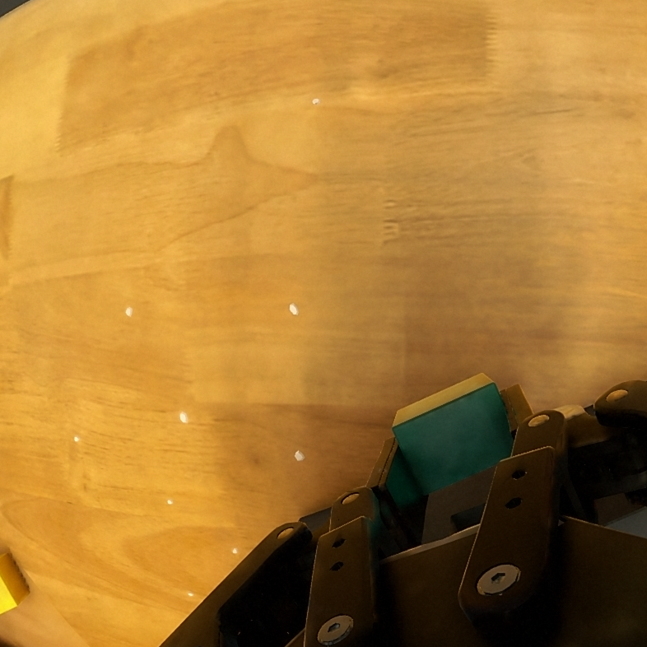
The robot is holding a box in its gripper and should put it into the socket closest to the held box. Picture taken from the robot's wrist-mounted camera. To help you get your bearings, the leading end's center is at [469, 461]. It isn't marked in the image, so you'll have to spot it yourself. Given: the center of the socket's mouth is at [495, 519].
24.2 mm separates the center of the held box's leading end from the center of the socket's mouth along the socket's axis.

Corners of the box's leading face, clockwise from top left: [423, 468], [508, 430], [524, 452], [422, 497]
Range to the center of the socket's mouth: 17.7 cm

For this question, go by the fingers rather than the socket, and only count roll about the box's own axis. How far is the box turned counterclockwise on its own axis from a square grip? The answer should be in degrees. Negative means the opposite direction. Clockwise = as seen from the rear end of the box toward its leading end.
7
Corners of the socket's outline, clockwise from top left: [450, 515], [538, 482], [550, 523], [446, 560]
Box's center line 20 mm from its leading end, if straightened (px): [445, 408]
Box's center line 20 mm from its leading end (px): [445, 408]

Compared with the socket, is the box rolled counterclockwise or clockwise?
Counterclockwise

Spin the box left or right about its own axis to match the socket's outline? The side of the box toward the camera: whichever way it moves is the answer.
Left

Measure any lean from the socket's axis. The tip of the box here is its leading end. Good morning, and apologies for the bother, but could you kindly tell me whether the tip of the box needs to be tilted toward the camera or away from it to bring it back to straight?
Away
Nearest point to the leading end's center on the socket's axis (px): [469, 460]
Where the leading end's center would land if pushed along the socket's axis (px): [496, 520]
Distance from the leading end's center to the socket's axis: 1.0 mm
